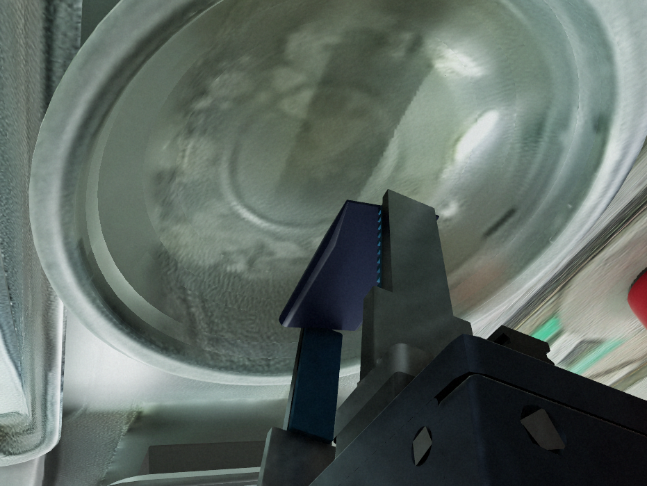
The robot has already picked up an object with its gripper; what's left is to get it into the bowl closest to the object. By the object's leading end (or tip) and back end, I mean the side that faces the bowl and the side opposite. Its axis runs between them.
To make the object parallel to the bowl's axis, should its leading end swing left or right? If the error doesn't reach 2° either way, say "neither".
neither
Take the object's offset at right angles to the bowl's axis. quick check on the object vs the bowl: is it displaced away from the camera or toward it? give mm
away from the camera, 15.1 mm
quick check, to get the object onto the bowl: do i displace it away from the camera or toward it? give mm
toward the camera, 15.1 mm
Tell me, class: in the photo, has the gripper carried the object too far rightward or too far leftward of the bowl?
It has carried it too far leftward.
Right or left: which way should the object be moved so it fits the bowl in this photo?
right
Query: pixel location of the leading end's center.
[347, 271]
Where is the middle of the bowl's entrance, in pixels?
[359, 234]
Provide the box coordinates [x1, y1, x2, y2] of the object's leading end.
[278, 209, 425, 319]
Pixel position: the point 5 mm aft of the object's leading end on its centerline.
[350, 282]
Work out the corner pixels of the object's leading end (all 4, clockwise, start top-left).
[337, 209], [425, 223], [354, 319], [278, 314]
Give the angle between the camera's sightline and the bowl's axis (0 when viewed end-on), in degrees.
49°
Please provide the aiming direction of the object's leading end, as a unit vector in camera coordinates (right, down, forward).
[-0.19, -0.75, 0.64]
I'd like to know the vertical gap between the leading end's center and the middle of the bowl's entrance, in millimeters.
2.2 mm
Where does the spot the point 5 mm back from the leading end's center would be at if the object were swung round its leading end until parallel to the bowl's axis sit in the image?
[350, 281]
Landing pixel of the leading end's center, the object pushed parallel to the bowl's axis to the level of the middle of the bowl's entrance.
[345, 267]
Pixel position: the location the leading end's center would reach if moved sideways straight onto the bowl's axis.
[361, 238]
